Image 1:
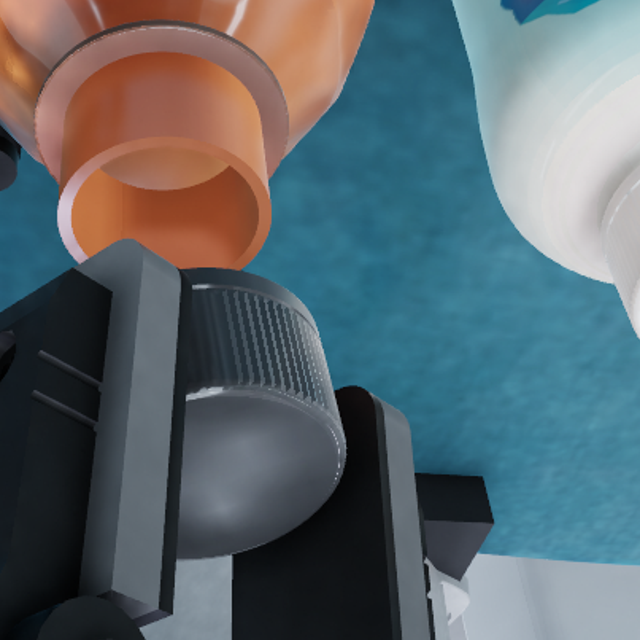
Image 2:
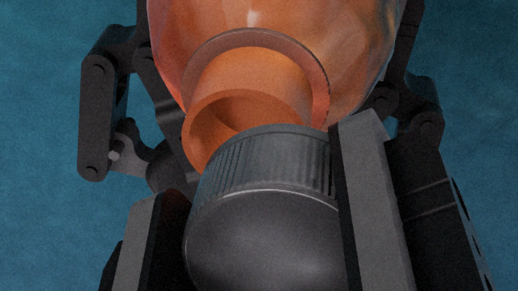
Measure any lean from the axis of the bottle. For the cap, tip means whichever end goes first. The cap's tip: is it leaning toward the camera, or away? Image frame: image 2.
away
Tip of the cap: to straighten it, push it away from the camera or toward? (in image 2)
Toward
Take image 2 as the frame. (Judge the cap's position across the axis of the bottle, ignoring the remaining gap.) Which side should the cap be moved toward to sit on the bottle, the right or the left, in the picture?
left
